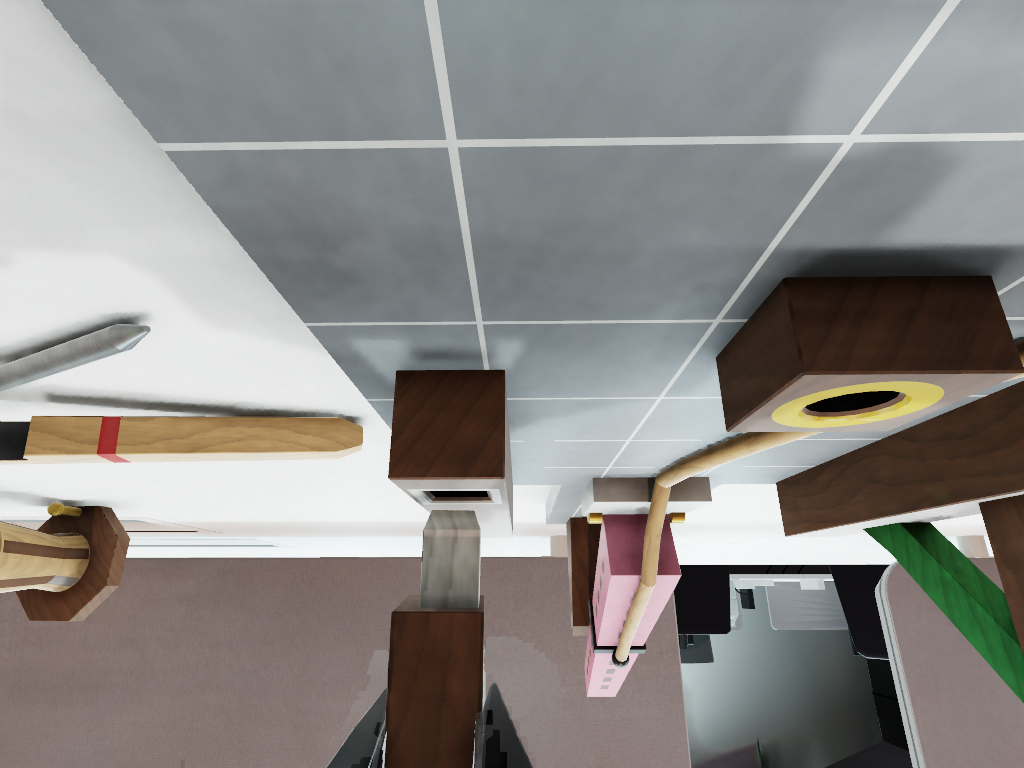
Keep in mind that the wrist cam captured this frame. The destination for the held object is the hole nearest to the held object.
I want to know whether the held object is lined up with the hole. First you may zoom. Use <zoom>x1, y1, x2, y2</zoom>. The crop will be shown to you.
<zoom>260, 400, 620, 760</zoom>
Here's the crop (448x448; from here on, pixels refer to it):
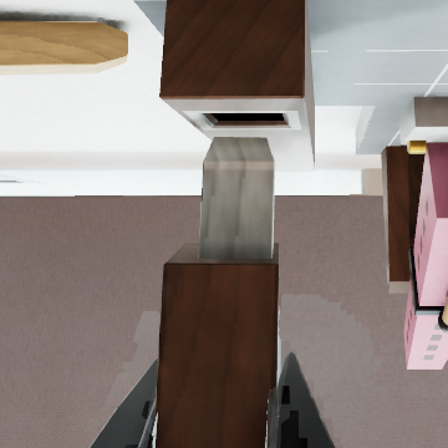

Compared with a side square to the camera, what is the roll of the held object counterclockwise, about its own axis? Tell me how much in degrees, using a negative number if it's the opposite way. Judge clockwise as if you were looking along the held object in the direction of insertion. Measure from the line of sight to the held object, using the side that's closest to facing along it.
3

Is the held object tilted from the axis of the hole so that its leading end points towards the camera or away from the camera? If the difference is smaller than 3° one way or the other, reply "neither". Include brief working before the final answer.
If it were straight, the held object would be seen about 83° from end-on
It's seen about 89° from end-on
Its back end leans 89 - 83 = 6° away from the camera, so its leading end points towards the camera
Answer: towards

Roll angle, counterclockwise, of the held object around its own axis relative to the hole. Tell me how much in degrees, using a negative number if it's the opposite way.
-3

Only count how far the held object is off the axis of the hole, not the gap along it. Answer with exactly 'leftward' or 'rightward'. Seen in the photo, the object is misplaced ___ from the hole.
leftward

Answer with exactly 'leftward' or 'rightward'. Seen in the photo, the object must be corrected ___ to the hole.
rightward

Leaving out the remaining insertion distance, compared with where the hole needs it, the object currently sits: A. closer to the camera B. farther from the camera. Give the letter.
B

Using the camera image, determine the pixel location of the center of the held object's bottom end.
(242, 137)

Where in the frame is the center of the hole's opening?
(246, 121)

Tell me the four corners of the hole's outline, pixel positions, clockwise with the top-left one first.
(200, 113), (282, 113), (287, 127), (215, 127)

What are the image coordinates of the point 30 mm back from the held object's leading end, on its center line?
(234, 359)

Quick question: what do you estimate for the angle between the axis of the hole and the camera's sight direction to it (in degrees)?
81°

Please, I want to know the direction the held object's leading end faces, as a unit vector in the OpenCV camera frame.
[0.01, -0.97, 0.24]

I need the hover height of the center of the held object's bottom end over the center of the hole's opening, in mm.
2.1 mm

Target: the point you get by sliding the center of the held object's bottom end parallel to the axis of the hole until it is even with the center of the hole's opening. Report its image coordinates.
(242, 123)

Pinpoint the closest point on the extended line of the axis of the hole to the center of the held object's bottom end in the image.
(246, 135)

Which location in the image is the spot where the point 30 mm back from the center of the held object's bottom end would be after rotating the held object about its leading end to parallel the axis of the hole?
(234, 365)

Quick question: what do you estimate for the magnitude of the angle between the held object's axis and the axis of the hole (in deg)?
7°
